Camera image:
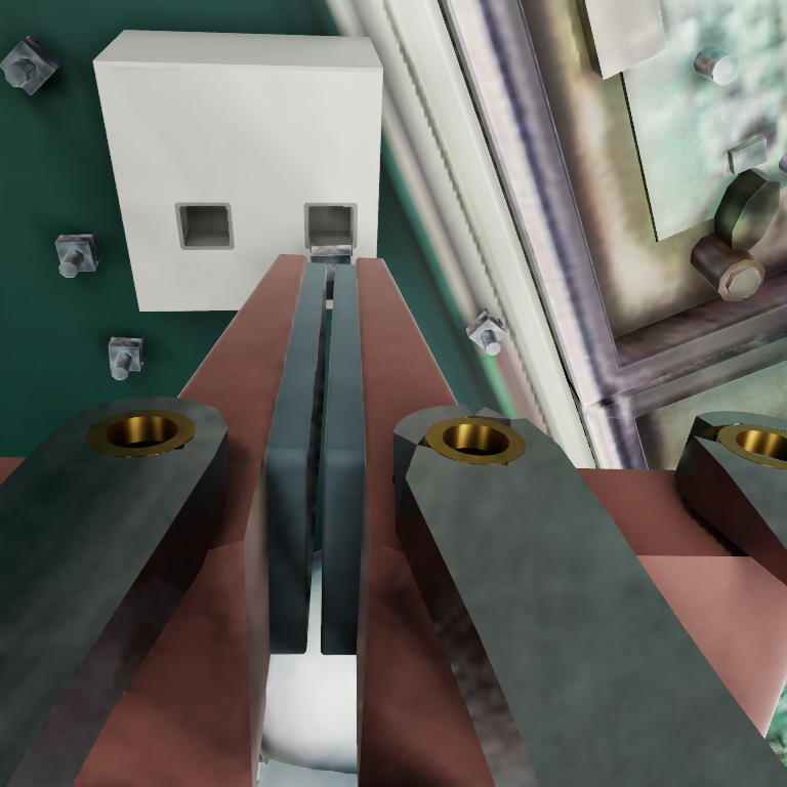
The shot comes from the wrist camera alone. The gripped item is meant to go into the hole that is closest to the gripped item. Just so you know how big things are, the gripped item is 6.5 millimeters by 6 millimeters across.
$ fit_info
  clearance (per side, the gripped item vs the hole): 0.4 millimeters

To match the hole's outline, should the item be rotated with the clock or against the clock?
with
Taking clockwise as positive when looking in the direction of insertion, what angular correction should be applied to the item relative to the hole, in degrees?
4°
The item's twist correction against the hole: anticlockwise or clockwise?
The twist correction is clockwise.
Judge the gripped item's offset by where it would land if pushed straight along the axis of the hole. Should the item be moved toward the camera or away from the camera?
toward the camera
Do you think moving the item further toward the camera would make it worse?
No
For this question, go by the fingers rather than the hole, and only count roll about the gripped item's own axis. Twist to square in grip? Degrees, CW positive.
+5°
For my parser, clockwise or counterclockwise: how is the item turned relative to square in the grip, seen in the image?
counterclockwise
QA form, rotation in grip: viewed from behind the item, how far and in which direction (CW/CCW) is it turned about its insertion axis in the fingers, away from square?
5° CCW
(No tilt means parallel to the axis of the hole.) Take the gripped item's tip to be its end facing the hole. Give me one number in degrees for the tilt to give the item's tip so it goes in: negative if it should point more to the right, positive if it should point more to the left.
+5°
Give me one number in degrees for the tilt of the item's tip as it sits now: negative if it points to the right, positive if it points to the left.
-5°
